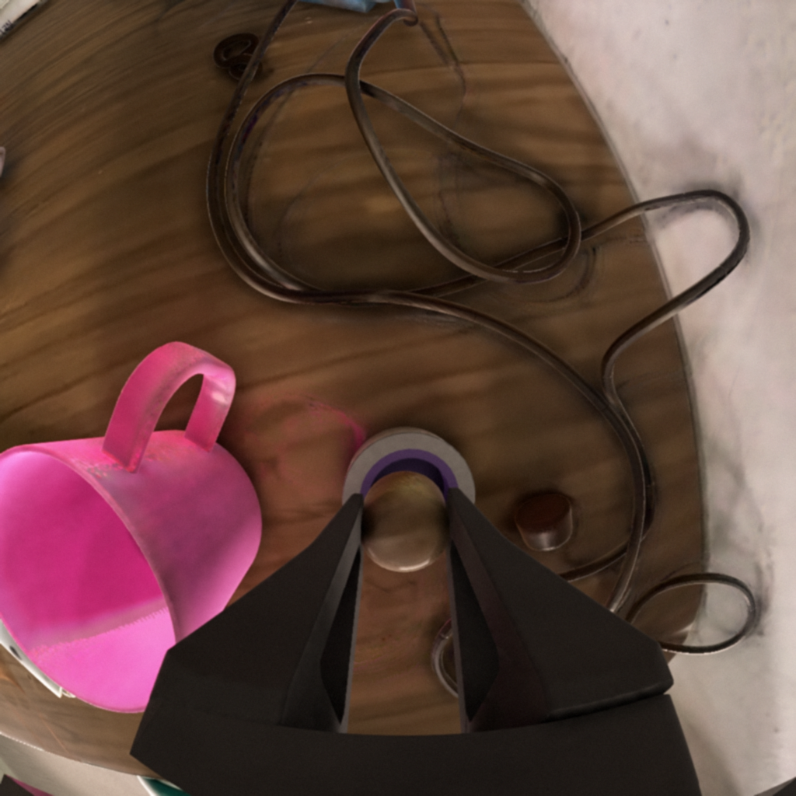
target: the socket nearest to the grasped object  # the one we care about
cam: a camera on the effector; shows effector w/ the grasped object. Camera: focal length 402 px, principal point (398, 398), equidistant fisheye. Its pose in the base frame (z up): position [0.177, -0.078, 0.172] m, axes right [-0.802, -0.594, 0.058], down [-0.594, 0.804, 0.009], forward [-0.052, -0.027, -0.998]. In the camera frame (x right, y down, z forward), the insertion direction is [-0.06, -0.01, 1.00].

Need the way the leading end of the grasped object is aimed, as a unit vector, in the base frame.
[-0.03, -0.07, -1.00]
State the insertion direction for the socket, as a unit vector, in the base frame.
[0.00, 0.00, -1.00]
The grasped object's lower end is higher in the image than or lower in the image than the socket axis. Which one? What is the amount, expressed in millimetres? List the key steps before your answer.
Leading end at (403, 510), socket at (409, 498)
Gap along the axis ≈ 24.4 mm
Pushed straight in, it lands at (399, 491)
Its miss has a component of 7.2 px up in the image
Scale that way ≈ 2.55 px/mm
Offset = 7.2 / 2.55 = 2.8 mm
Final answer: higher, 2.8 mm
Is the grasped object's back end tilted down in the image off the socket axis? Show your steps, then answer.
Leading end at (403, 510)
20 mm back along its center line: (404, 533)
If it were straight, that would be at (409, 530)
The difference has a component of 3.0 px down in the image
At about 3.44 px/mm, that's 3.0 / 3.44 = 0.9 mm
Its back end leans asin(0.9 / 20) = 3° that way, so its leading end points up in the image
Final answer: yes
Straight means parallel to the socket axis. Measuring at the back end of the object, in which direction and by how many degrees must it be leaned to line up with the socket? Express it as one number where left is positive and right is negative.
-4°
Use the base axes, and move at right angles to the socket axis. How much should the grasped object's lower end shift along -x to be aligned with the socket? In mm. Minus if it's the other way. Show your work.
Move right ≈ 3.9 mm, along [-0.80, -0.59, 0.00]
Move down in the image ≈ 2.8 mm, along [-0.59, 0.80, 0.00]
x: 3.9 × -0.8 + 2.8 × -0.59 = -4.8 mm
Final answer: 4.8
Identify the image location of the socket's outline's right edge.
(451, 497)
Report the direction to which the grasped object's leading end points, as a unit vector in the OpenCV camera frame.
[0.00, -0.05, 1.00]
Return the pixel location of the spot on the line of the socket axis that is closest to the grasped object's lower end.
(416, 518)
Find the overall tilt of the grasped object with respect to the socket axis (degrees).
4 deg
